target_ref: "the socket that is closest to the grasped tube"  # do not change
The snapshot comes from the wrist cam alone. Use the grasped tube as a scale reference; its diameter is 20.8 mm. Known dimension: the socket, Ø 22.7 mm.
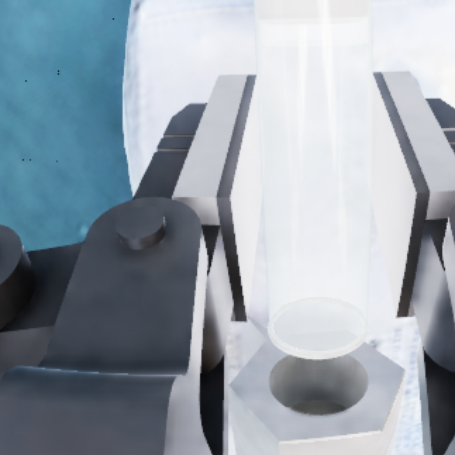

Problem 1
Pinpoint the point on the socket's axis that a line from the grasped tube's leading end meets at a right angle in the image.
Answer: [320, 322]
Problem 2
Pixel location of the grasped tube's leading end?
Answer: [318, 328]
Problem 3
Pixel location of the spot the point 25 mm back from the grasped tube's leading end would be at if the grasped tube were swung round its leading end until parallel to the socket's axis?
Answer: [319, 222]
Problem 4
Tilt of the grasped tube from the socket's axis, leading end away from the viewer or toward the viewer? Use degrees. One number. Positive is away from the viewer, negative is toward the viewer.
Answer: -2
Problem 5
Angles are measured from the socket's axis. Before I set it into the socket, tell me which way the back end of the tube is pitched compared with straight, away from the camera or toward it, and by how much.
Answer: Away from the camera by 2°
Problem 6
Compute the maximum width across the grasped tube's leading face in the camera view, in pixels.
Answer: 101
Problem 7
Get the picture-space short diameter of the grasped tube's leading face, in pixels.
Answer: 59
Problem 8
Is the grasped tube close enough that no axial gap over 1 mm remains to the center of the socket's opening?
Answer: no
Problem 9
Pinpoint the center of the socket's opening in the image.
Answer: [318, 379]
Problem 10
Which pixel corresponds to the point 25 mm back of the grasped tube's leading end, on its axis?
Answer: [317, 220]
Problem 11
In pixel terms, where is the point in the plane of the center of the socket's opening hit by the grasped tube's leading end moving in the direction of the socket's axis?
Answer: [316, 385]
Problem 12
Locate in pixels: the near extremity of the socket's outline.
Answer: [317, 415]
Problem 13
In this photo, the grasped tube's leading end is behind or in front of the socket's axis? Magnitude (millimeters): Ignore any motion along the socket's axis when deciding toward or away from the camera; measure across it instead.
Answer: 2.1 mm in front
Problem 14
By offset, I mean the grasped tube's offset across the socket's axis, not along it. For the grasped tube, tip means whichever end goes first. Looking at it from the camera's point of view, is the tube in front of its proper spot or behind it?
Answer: front
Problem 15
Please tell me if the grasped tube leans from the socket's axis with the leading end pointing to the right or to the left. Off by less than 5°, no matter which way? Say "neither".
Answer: neither
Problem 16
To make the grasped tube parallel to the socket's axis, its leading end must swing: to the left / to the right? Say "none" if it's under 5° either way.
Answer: none
